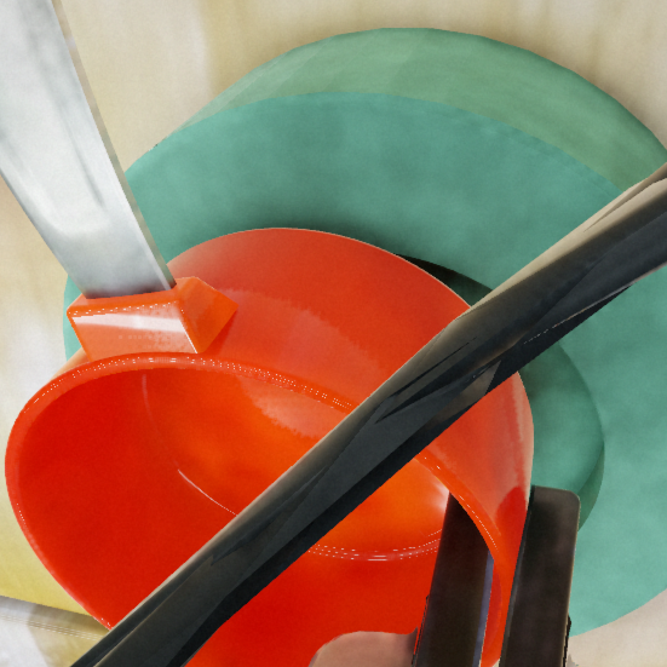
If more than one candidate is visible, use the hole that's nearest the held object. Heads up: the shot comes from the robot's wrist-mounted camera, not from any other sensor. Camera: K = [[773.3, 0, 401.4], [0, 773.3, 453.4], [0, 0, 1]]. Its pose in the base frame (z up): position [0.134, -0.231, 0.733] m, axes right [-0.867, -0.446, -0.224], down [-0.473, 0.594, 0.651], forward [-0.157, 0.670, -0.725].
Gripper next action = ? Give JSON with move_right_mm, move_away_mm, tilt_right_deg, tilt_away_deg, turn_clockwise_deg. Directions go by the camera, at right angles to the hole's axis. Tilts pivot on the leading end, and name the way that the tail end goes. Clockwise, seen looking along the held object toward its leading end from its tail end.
{"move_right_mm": 11.0, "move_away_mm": 3.9, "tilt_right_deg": 0, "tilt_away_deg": 0, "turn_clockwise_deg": 0}

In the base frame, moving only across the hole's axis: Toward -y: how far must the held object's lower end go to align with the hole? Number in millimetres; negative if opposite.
-2.5

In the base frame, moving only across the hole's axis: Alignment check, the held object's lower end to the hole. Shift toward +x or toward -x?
-x

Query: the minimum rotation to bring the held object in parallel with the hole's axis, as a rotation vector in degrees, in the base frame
[0, 0, 0]

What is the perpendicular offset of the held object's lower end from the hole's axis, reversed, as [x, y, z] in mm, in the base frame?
[-11.4, 2.5, 0.0]

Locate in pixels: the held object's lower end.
(325, 417)

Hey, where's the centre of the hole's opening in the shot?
(380, 450)

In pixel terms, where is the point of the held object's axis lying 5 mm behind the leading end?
(317, 436)

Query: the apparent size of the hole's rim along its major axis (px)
442 px

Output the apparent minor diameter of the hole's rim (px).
323 px

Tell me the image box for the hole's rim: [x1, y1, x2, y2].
[175, 249, 603, 591]

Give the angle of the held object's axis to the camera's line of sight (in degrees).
44°

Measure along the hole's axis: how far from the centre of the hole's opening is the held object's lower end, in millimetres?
2.0 mm

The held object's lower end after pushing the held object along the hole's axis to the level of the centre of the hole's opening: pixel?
(329, 410)
